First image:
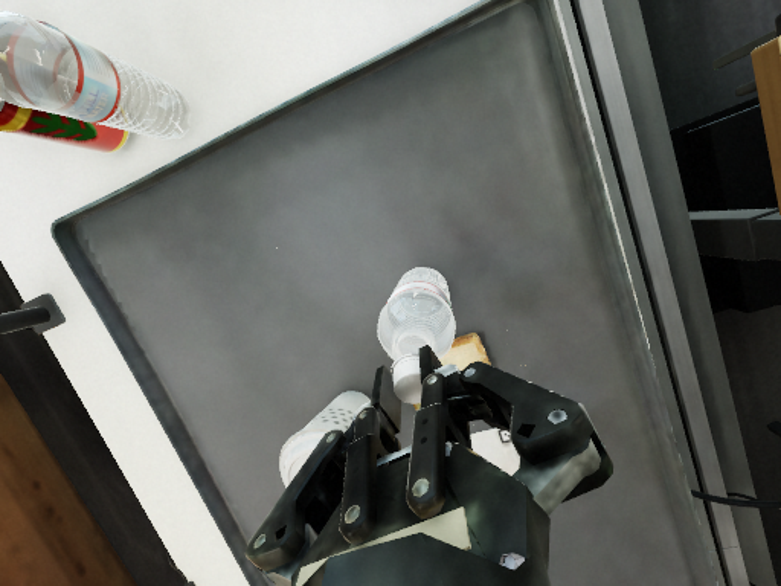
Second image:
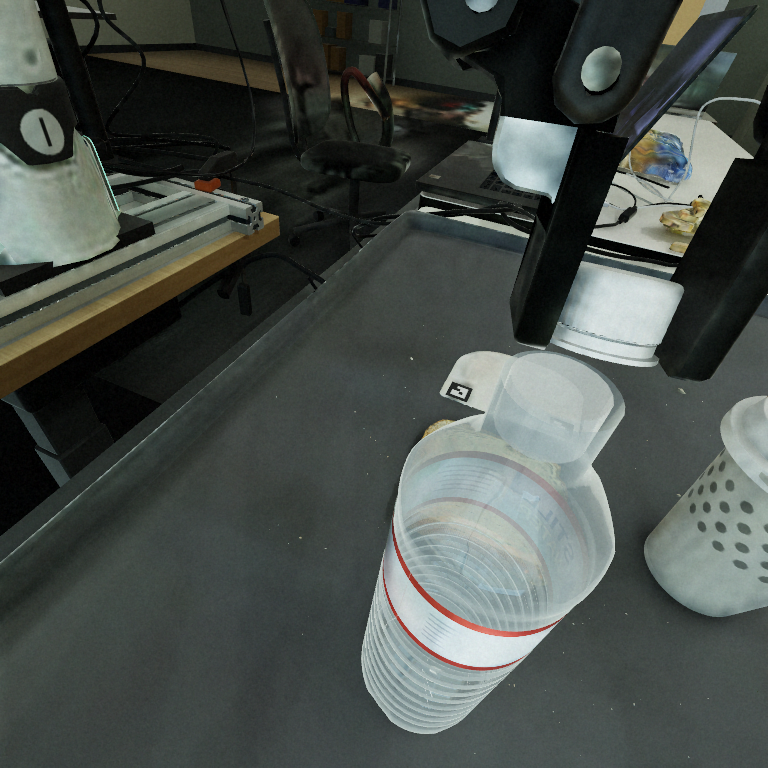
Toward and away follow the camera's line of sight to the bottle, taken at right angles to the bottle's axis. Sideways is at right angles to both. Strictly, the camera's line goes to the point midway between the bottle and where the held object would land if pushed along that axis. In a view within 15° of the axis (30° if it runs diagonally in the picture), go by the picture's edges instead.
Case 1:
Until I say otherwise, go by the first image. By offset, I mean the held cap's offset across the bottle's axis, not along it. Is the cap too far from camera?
Yes
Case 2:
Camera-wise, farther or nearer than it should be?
Farther
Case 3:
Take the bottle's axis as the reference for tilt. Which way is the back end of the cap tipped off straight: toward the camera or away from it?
The back end is tipped away from the camera.
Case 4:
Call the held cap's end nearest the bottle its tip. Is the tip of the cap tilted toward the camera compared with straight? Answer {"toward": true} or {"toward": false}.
{"toward": true}
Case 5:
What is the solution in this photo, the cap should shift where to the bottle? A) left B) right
A
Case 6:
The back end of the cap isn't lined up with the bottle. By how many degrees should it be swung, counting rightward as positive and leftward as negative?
-10°
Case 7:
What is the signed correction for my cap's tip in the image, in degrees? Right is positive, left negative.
10°
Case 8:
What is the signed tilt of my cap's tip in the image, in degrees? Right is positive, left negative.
-10°
